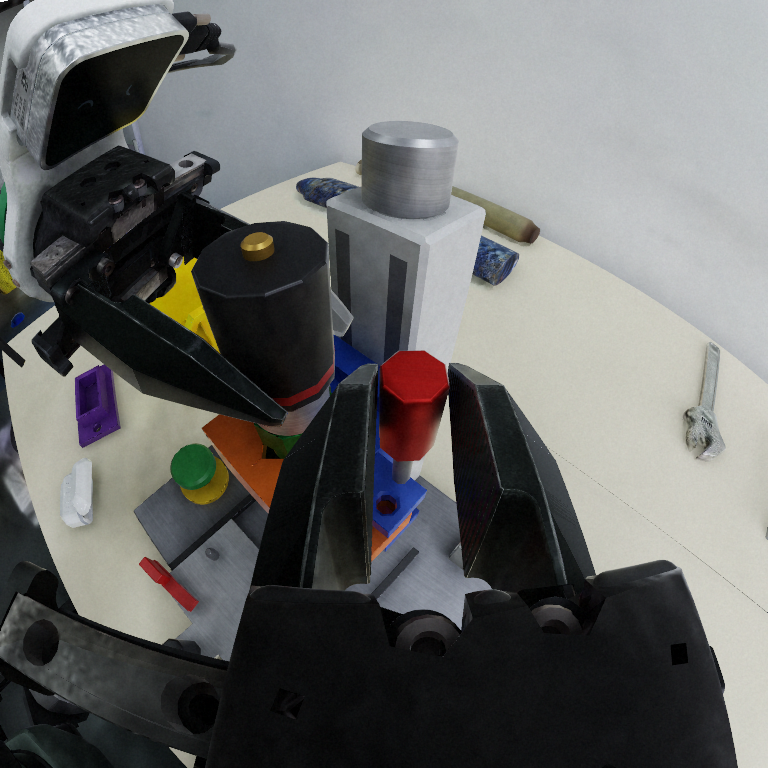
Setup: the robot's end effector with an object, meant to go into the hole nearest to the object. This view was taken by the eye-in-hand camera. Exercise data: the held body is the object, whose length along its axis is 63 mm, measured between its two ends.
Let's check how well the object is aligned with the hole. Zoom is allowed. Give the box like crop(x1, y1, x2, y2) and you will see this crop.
crop(340, 440, 450, 550)
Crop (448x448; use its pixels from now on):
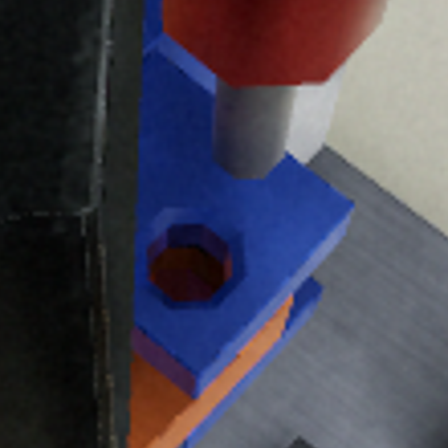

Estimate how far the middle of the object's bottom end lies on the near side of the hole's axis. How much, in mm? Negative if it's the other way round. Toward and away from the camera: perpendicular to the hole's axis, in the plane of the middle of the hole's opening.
-8

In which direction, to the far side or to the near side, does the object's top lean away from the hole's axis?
Near side

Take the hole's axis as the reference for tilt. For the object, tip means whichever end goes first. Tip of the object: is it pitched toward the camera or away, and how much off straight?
Away, 3°
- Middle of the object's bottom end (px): (244, 166)
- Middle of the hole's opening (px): (189, 257)
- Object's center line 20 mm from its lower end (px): (257, 72)
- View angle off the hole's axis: 21 deg
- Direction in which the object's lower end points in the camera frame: [-0.01, 0.59, 0.81]
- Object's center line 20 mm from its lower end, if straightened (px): (264, 62)
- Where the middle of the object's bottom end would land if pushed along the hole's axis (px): (240, 186)
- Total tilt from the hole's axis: 3 deg
